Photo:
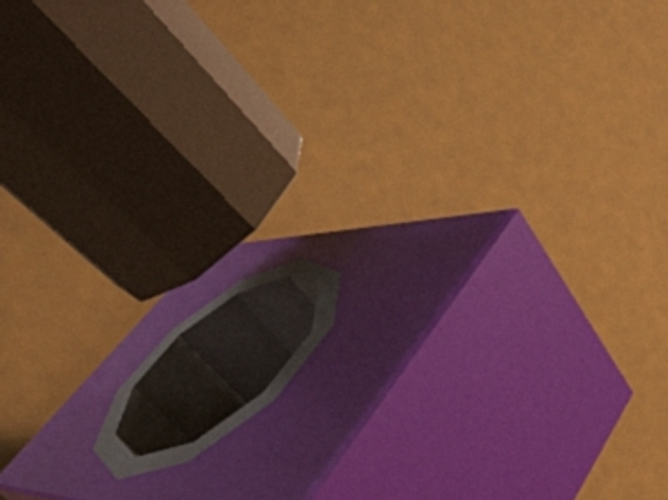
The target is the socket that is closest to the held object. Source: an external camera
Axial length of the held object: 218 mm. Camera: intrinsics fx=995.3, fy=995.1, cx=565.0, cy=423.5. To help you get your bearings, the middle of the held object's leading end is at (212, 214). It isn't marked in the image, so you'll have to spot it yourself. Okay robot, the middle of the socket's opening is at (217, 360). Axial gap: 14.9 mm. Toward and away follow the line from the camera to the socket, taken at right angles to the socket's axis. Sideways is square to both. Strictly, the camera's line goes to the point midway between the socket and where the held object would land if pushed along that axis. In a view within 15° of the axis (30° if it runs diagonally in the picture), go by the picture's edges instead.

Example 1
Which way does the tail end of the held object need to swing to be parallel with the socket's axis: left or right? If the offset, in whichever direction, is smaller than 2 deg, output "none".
right

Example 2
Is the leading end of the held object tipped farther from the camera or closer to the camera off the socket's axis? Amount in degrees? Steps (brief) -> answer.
If it were straight, the held object would be seen about 74° from end-on
It's seen about 72° from end-on
Its tail end leans 74 - 72 = 2° closer to the camera, so its leading end points farther from the camera
Answer: 2 deg farther

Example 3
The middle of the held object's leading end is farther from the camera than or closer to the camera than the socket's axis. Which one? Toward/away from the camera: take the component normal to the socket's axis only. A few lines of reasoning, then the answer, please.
Leading end at (212, 214), socket at (217, 360)
Gap along the axis ≈ 14.9 mm
Pushed straight in, it lands at (275, 287)
Its miss has a component of 19.2 px farther from the camera
Scale that way ≈ 2.46 px/mm
Offset = 19.2 / 2.46 = 7.8 mm
Answer: farther

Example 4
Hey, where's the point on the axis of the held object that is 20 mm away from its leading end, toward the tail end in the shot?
(108, 110)

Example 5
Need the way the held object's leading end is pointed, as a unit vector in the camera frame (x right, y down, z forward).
[0.50, 0.59, 0.63]

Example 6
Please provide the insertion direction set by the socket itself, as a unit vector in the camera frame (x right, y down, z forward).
[0.46, 0.65, 0.60]

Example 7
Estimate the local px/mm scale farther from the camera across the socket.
2.6
